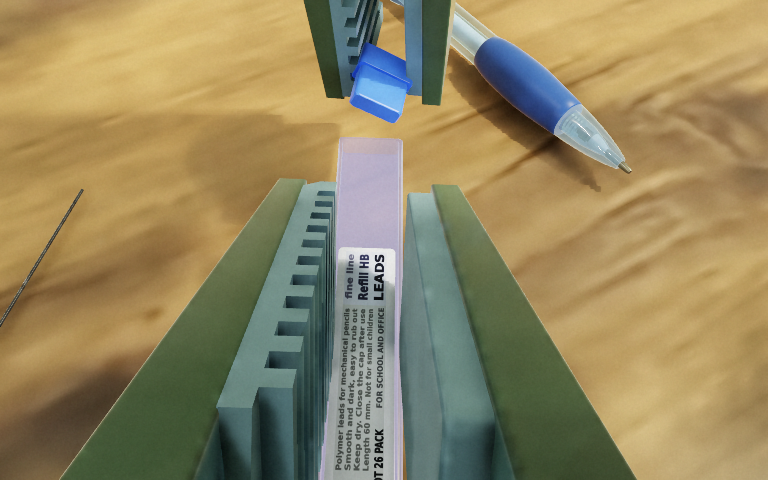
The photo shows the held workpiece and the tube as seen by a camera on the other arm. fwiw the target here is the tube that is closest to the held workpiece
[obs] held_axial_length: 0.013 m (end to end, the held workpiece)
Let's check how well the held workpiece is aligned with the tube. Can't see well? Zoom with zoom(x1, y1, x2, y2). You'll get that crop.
zoom(300, 30, 440, 170)
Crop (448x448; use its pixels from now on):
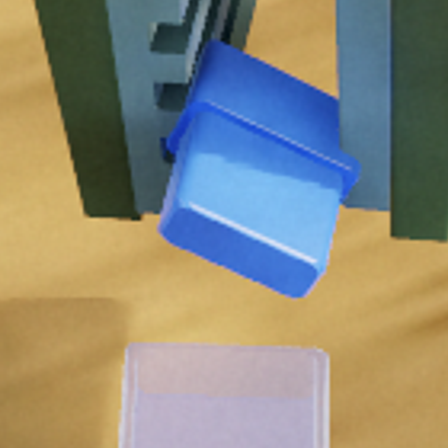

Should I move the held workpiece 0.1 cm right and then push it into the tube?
No. That move goes the wrong way. Tilt the held workpiece's tail end 8° left, pivoting on its leading end. Roll it 23° clockwise, as seen from its tail end. Move the held workpiece 0.1 cm left. Then guide it straight in.
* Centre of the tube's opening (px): (226, 373)
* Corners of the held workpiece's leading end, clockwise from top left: (176, 198), (329, 269), (302, 306), (151, 238)
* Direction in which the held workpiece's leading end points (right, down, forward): [-0.16, 0.83, -0.54]
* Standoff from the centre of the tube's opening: 0.9 cm
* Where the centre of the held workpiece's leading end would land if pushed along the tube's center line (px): (237, 373)
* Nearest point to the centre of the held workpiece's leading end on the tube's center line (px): (230, 254)
